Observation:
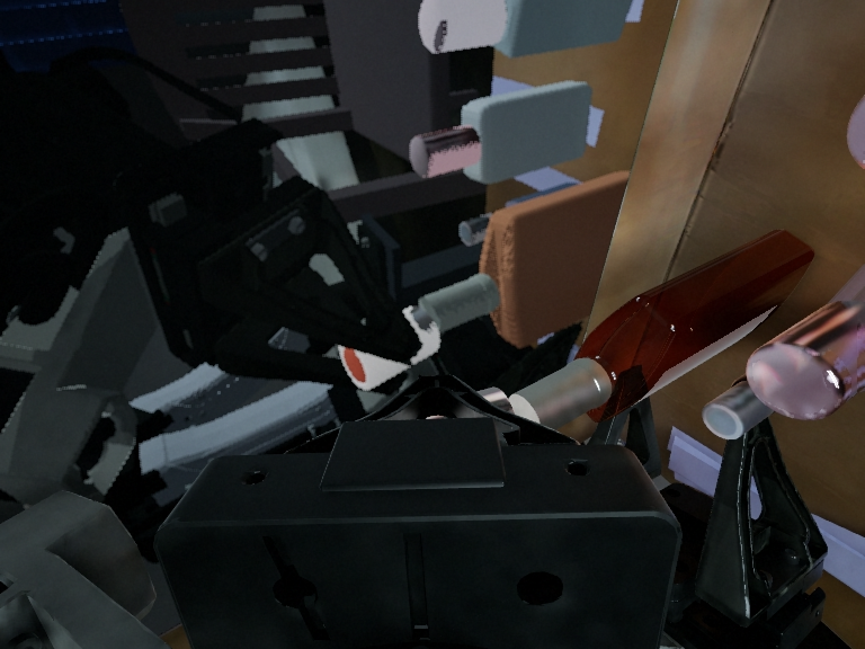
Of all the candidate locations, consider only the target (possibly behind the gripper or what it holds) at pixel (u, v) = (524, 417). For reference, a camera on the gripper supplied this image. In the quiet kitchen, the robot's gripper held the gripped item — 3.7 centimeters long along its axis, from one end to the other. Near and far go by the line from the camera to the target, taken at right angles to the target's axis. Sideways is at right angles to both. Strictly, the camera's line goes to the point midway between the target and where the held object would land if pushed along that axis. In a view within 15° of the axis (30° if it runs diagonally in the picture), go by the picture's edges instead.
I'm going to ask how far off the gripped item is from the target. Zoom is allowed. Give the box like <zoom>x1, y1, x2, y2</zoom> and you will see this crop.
<zoom>450, 350, 570, 470</zoom>
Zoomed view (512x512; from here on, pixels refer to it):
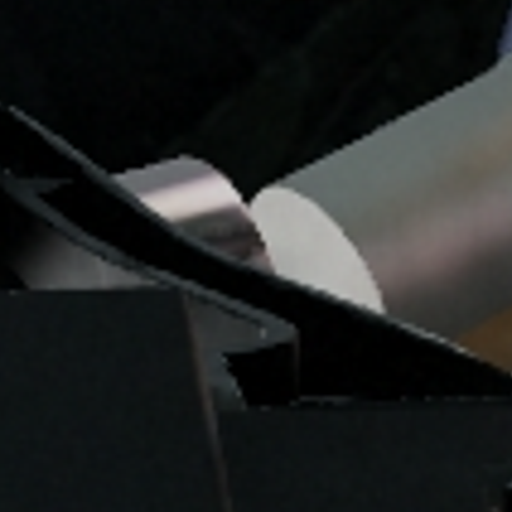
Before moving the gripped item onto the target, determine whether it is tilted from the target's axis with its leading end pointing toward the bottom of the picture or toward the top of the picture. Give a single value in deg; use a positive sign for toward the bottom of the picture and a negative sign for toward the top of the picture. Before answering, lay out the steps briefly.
Leading end at [223, 289]
10 mm back along its center line: [115, 321]
If it were straight, that would be at [126, 341]
The difference has a component of 22.9 px toward the top of the picture
At about 12.58 px/mm, that's 22.9 / 12.58 = 1.8 mm
Its tail end leans asin(1.8 / 10) = 10° that way, so its leading end points toward the bottom of the picture
So: 10
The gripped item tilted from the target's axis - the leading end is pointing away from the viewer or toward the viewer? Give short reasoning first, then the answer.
Leading end at [223, 289]
10 mm back along its center line: [115, 321]
If it were straight, that would be at [126, 341]
The difference has a component of 1.7 px away from the viewer
At about 4.6 px/mm, that's 1.7 / 4.6 = 0.4 mm
Its tail end leans asin(0.4 / 10) = 2° that way, so its leading end points toward the viewer
So: Toward
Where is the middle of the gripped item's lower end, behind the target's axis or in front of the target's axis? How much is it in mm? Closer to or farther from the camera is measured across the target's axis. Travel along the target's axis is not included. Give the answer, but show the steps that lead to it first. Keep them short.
Leading end at [223, 289], target at [316, 288]
Gap along the axis ≈ 5.6 mm
Pushed straight on, it lands at [276, 260]
Its miss has a component of 21.3 px away from the viewer
Scale that way ≈ 5.51 px/mm
Offset = 21.3 / 5.51 = 3.9 mm
So: 3.9 mm behind
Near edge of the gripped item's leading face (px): [272, 259]
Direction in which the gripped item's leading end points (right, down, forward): [0.93, -0.20, 0.29]
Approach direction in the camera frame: [0.86, -0.35, 0.38]
